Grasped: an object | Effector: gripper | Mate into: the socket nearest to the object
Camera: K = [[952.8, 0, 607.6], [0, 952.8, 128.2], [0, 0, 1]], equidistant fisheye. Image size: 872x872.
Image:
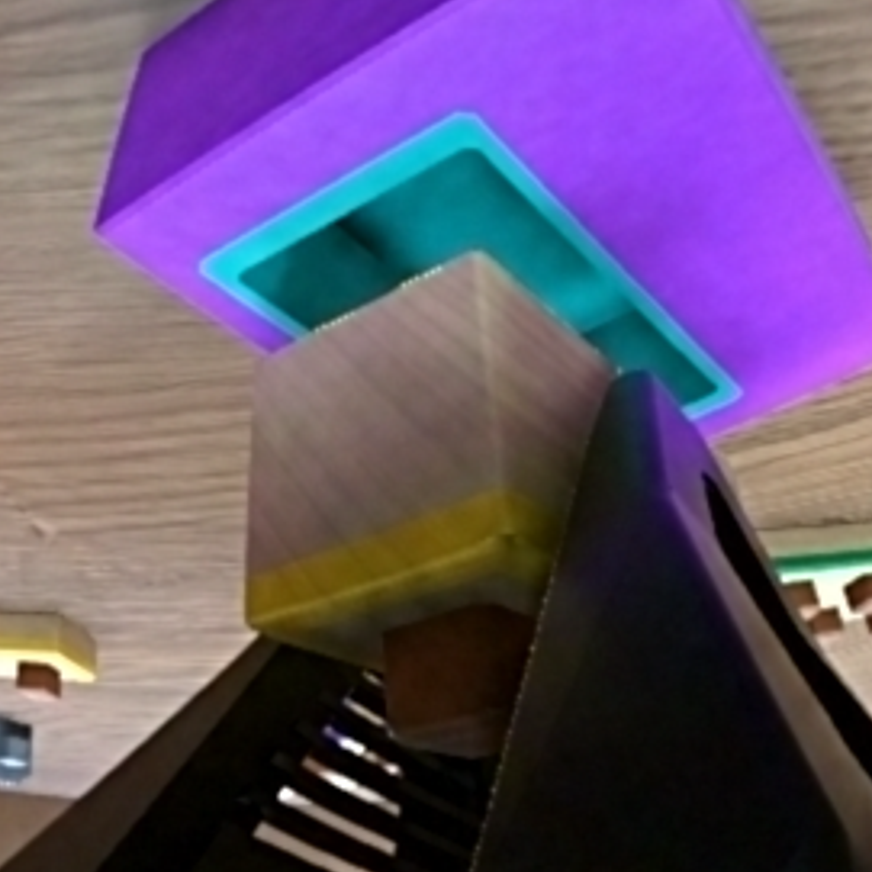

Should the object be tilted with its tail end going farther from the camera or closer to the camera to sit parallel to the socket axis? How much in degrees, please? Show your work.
Leading end at (522, 422)
20 mm back along its center line: (543, 567)
If it were straight, that would be at (545, 567)
The difference has a component of 1.1 px closer to the camera
At about 3.03 px/mm, that's 1.1 / 3.03 = 0.4 mm
Its tail end leans asin(0.4 / 20) = 1° that way, so its leading end points farther from the camera
Final answer: farther, 1°

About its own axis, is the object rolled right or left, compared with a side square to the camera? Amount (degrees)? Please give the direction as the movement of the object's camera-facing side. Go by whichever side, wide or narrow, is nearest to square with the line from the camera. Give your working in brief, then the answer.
Across its leading end, its midline runs from (424, 463) to (631, 374)
Square to the camera, that would run from (398, 435) to (646, 405)
So it's rolled about 30° left
Final answer: left, 30°

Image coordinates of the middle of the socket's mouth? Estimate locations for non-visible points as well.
(506, 346)

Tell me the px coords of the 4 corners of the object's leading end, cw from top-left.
(249, 357), (477, 238), (733, 460), (552, 532)

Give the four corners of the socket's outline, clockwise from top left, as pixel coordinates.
(232, 277), (472, 142), (721, 390), (529, 471)

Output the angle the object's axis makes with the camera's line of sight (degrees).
59°

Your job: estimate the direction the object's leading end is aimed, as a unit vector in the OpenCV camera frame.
[-0.17, -0.66, 0.73]

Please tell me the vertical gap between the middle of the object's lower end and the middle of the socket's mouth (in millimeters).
13.5 mm

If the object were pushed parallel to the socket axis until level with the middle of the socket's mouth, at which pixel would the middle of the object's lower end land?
(510, 336)
